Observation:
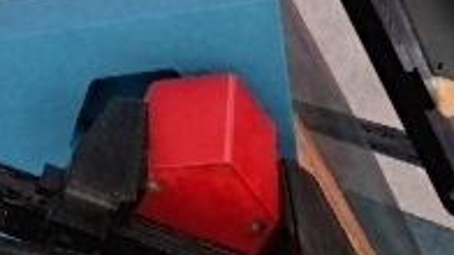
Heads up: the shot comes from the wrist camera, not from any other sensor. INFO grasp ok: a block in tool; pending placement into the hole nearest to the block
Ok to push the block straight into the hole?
No. Tilt the block's tail end 6° toward the camera, pivoting on its leading end. Shift the block 17 mm left and 6 mm away from the camera. Then slide it straight in.
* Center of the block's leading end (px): x=202, y=132
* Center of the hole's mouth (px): x=144, y=135
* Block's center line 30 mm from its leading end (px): x=195, y=202
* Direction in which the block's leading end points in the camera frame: [0.11, -0.48, 0.87]
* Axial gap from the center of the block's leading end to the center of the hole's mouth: 5 mm
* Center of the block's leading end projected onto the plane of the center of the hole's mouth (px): x=202, y=124
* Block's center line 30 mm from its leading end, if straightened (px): x=200, y=192
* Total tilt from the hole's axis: 6°
